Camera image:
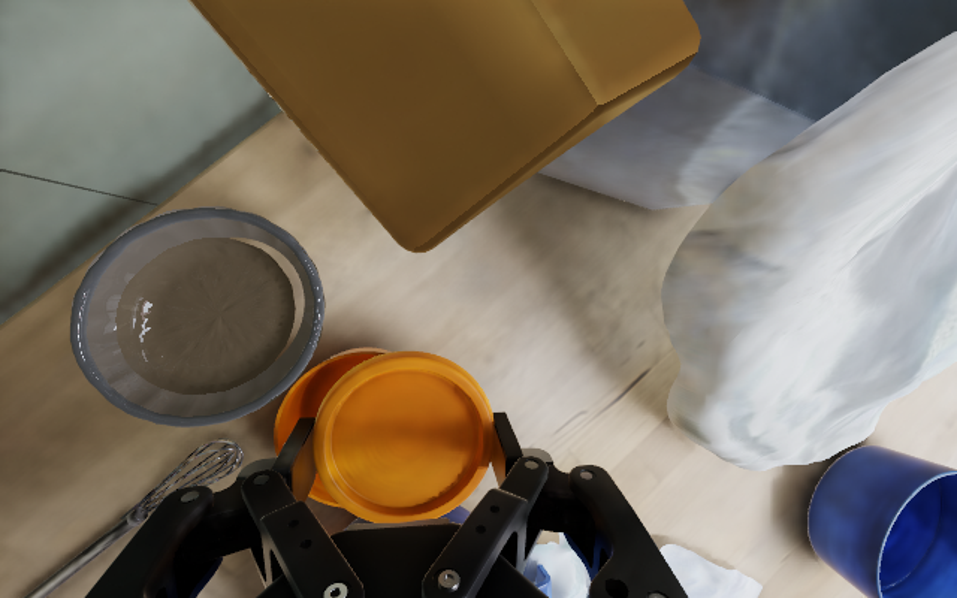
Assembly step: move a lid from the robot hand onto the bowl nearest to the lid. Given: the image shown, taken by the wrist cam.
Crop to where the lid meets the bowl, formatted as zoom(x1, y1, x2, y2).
zoom(130, 108, 620, 598)
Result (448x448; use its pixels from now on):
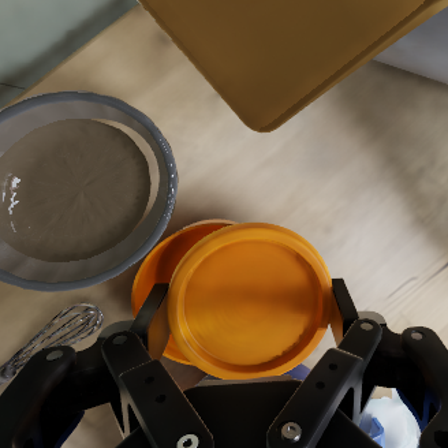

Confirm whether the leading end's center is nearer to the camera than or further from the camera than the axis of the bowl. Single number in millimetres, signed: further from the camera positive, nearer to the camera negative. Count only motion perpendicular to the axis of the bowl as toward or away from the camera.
+1

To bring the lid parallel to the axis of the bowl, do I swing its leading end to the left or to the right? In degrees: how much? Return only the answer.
left, 6°

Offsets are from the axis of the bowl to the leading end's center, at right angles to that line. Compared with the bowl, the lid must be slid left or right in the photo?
Left

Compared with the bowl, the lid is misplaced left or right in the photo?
Right

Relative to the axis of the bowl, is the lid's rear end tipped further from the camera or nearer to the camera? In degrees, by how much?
nearer, 1°

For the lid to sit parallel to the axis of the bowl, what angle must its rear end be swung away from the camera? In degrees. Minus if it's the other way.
+1

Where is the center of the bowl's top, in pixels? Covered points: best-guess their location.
(213, 295)

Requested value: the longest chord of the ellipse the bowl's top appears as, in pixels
160 px

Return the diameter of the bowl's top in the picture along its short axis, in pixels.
139 px

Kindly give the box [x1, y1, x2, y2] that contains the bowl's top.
[131, 223, 288, 365]

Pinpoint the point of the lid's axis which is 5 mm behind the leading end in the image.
(252, 305)

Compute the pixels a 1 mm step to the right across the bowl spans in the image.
2.1

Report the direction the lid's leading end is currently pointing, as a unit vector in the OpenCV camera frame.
[-0.14, -0.11, 0.98]

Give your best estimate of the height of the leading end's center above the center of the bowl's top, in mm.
10 mm

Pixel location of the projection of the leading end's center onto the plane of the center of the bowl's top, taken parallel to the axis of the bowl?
(251, 292)

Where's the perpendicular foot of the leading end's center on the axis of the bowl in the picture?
(213, 304)
